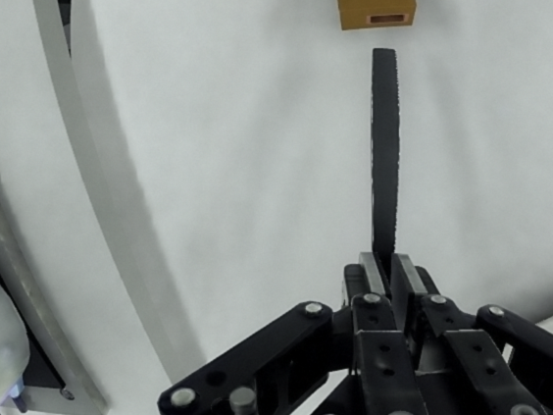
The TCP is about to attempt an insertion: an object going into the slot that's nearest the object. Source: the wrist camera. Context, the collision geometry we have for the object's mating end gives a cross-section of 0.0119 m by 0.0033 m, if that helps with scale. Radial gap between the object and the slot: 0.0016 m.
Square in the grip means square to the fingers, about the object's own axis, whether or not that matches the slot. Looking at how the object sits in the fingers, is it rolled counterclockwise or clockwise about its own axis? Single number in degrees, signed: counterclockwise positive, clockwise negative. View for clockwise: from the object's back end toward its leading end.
+3
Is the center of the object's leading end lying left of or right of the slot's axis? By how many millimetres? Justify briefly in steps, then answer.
Leading end at (384, 49), slot at (387, 18)
Gap along the axis ≈ 14.1 mm
Pushed straight in, it lands at (379, 22)
Its miss has a component of 8.7 px left
Scale that way ≈ 2.26 px/mm
Offset = 8.7 / 2.26 = 3.8 mm
=> Left, 3.8 mm
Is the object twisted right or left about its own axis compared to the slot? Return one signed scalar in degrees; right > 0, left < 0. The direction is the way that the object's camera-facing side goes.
+5
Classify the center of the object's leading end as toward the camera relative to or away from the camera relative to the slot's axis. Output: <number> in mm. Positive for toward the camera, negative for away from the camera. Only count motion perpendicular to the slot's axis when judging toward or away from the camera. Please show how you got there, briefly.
Leading end at (384, 49), slot at (387, 18)
Gap along the axis ≈ 14.1 mm
Pushed straight in, it lands at (379, 22)
Its miss has a component of 3.2 px away from the camera
Scale that way ≈ 1.06 px/mm
Offset = 3.2 / 1.06 = 3.0 mm
=> -3.0
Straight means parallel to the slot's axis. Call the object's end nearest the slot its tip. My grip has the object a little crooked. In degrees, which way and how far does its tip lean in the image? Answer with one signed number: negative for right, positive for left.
-7°
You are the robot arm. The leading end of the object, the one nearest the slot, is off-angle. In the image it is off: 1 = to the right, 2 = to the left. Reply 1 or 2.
1
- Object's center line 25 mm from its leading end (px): (385, 101)
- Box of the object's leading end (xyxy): [372, 47, 396, 52]
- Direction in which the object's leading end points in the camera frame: [0.02, -0.99, -0.11]
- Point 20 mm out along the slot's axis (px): (394, 57)
